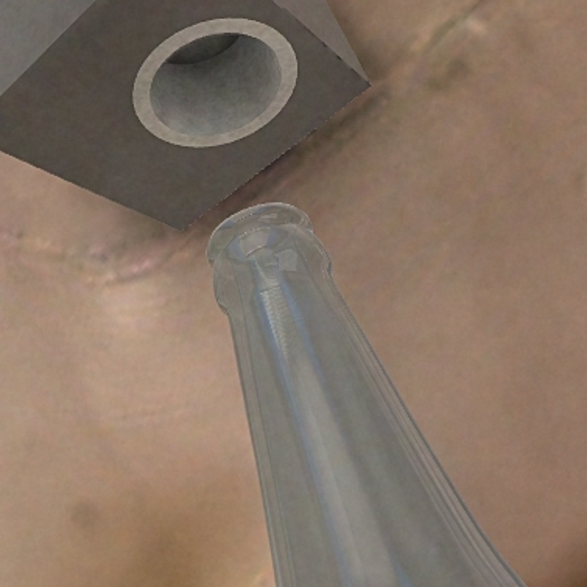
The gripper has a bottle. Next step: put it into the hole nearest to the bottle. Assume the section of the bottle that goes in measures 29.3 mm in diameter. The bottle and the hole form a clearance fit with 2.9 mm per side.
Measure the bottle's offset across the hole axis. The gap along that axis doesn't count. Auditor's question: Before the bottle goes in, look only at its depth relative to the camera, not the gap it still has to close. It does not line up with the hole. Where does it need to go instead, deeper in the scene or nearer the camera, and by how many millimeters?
Nearer the camera, 17.9 mm
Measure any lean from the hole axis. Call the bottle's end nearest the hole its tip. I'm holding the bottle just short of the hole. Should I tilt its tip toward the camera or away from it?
Away from the camera.
